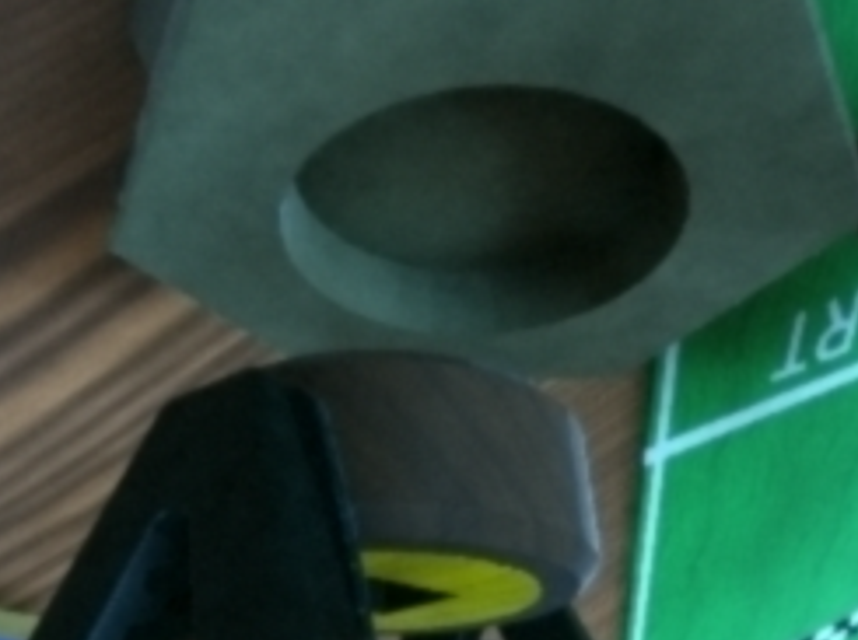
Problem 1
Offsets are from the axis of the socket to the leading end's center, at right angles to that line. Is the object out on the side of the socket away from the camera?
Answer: Yes
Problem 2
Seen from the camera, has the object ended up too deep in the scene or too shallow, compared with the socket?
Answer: Too deep
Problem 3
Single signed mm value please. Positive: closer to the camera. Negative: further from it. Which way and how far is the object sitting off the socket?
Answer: -14.1
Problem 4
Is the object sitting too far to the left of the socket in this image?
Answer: Yes
